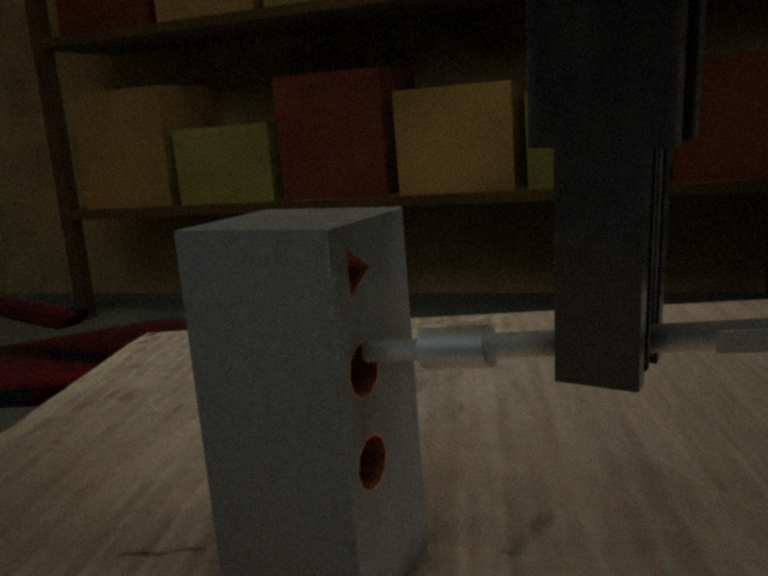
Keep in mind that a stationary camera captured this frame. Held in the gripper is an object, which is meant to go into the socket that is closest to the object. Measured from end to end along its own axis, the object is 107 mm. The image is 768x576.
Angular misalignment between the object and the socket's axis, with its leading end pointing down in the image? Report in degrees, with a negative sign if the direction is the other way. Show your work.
Leading end at [367, 351]
50 mm back along its center line: [584, 341]
If it were straight, that would be at [587, 368]
The difference has a component of 25.9 px up in the image
At about 5.1 px/mm, that's 25.9 / 5.1 = 5.1 mm
Its tail end leans asin(5.1 / 50) = 6° that way, so its leading end points down in the image
So: 6

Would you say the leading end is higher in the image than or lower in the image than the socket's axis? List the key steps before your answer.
Leading end at [367, 351], socket at [364, 369]
Gap along the axis ≈ 1.1 mm
Pushed straight in, it lands at [363, 351]
Its miss has a component of 17.7 px up in the image
Scale that way ≈ 4.39 px/mm
Offset = 17.7 / 4.39 = 4.0 mm
So: Higher

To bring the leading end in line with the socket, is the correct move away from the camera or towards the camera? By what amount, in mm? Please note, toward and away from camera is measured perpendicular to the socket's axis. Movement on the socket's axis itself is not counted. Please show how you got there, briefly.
Leading end at [367, 351], socket at [364, 369]
Gap along the axis ≈ 1.1 mm
Pushed straight in, it lands at [363, 351]
Its miss has a component of 2.9 px towards the camera
Scale that way ≈ 2.13 px/mm
Offset = 2.9 / 2.13 = 1.4 mm
So: Away, 1.4 mm

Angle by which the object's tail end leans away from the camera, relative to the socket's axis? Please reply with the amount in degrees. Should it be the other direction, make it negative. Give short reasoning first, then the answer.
If it were straight, the object would be seen about 61° from end-on
It's seen about 58° from end-on
Its tail end leans 61 - 58 = 3° towards the camera, so its leading end points away from the camera
So: -3

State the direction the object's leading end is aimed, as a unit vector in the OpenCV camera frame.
[-0.86, 0.08, 0.51]
